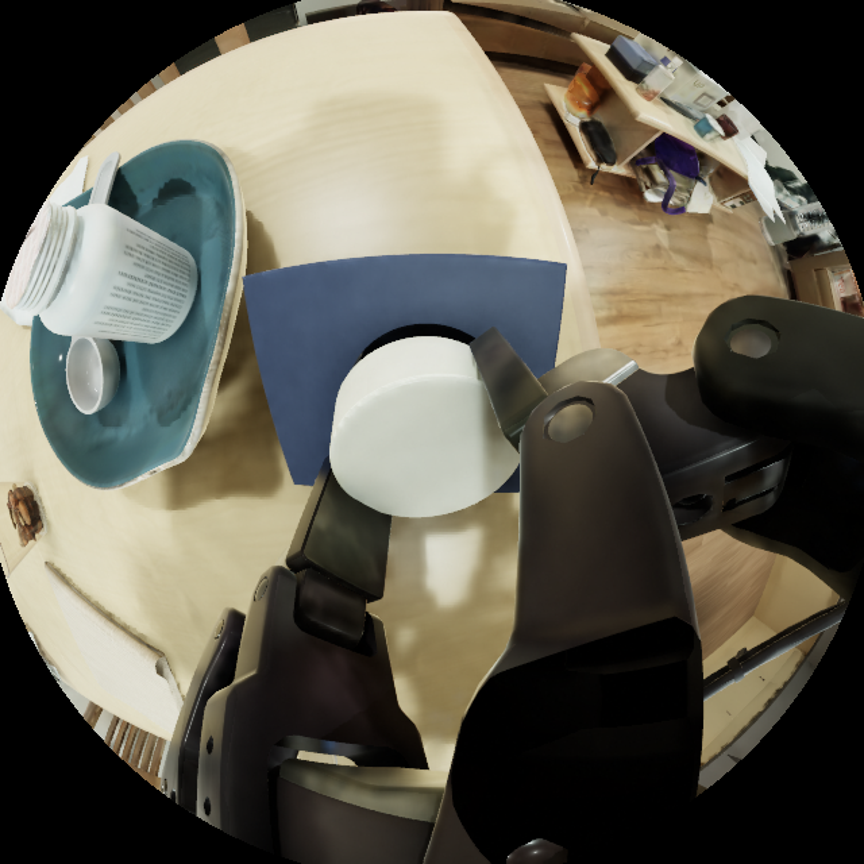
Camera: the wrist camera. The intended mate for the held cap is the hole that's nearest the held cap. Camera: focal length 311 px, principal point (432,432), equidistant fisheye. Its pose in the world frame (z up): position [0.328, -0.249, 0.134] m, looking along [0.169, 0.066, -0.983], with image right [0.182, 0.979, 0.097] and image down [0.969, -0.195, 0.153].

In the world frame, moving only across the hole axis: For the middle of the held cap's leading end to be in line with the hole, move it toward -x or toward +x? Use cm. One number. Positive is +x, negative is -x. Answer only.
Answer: +0.04
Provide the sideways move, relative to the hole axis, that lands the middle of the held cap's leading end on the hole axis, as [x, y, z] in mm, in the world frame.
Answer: [0.4, 0.9, 0.0]
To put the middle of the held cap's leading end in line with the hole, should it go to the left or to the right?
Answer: right
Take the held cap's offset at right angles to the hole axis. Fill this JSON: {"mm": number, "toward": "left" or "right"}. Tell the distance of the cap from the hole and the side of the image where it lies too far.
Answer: {"mm": 0.9, "toward": "left"}
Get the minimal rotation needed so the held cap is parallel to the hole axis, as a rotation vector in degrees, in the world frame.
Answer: [8, -10, -6]
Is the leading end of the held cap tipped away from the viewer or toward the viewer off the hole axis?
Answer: toward
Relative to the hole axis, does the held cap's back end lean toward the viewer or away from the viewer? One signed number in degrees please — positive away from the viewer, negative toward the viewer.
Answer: +7
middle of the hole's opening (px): (427,405)
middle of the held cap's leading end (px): (422,415)
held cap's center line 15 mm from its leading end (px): (430,457)
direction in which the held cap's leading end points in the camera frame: [-0.14, -0.66, 0.74]
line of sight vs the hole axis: 28°
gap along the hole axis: 0.61 cm
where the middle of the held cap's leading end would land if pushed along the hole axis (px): (423,404)
